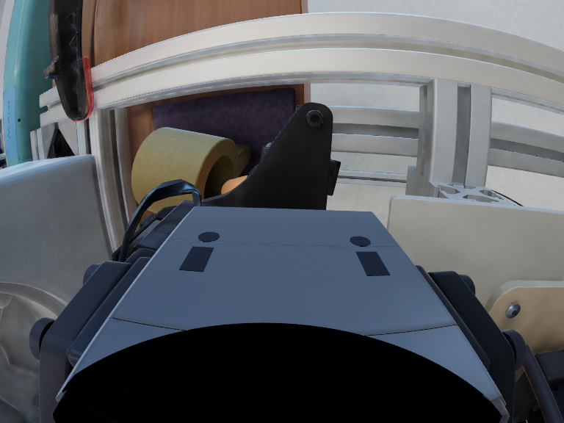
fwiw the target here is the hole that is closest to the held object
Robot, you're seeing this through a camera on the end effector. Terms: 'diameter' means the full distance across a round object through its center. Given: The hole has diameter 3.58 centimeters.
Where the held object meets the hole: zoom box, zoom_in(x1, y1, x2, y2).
zoom_in(130, 110, 260, 240)
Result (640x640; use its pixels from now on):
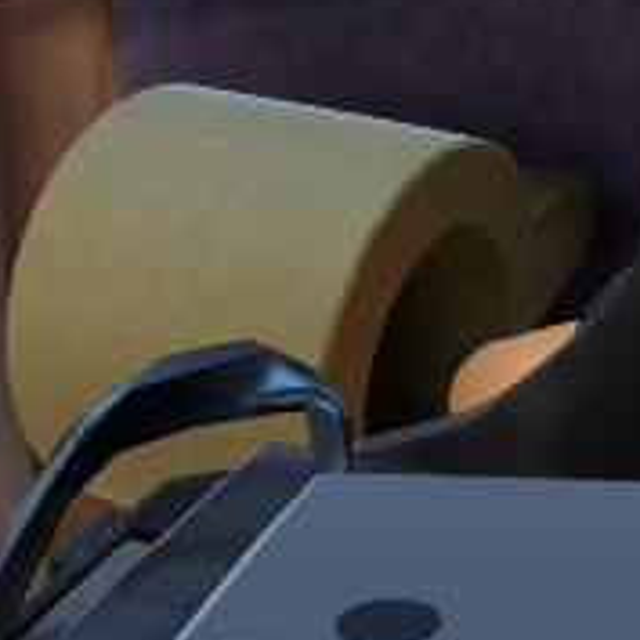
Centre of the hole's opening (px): x=441, y=370
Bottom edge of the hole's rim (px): x=402, y=513
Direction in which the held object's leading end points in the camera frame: [-0.93, -0.24, 0.29]
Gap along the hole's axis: 4.8 mm
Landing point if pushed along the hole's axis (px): x=423, y=380

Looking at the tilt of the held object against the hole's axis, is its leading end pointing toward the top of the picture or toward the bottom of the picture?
Down

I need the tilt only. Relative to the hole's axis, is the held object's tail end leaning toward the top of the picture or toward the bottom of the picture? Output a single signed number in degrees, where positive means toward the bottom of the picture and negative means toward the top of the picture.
-2

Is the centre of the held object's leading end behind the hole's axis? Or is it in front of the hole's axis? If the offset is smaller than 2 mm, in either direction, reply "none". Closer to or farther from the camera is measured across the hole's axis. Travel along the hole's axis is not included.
In front

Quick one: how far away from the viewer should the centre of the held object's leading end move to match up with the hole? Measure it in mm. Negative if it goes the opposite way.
4.1

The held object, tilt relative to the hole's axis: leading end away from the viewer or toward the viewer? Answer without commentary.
Away

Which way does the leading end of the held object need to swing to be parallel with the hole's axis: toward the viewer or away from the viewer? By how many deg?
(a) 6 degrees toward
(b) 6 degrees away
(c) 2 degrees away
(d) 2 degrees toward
a
